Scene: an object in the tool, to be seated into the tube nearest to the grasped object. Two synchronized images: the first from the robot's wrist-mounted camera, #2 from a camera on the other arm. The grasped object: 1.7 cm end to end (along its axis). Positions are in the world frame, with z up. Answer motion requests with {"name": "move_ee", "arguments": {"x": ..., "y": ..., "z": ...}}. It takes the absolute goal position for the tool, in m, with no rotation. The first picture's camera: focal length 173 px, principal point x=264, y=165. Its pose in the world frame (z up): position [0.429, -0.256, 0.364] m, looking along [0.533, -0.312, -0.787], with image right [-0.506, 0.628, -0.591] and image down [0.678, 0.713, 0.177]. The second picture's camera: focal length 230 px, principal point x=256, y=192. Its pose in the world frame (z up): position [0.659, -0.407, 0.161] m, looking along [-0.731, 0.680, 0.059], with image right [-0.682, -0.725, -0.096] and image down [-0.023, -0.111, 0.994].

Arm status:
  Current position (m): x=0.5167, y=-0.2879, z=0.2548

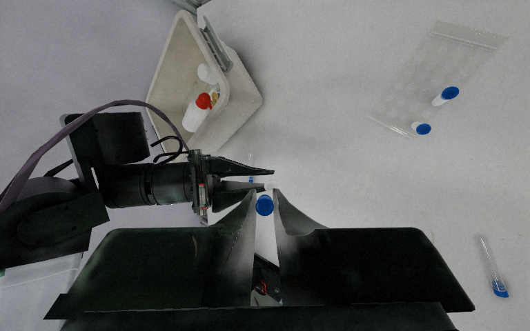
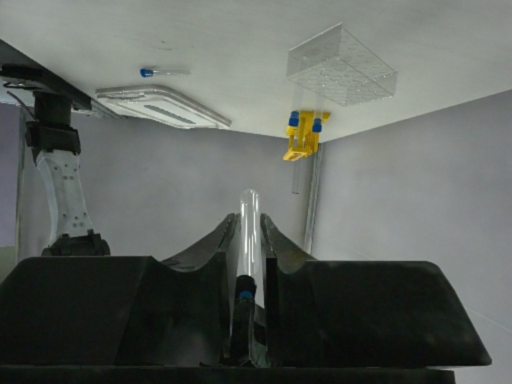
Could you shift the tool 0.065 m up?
{"name": "move_ee", "arguments": {"x": 0.5167, "y": -0.2879, "z": 0.3198}}

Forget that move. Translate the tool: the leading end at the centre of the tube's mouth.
{"name": "move_ee", "arguments": {"x": 0.5266, "y": -0.3002, "z": 0.2244}}
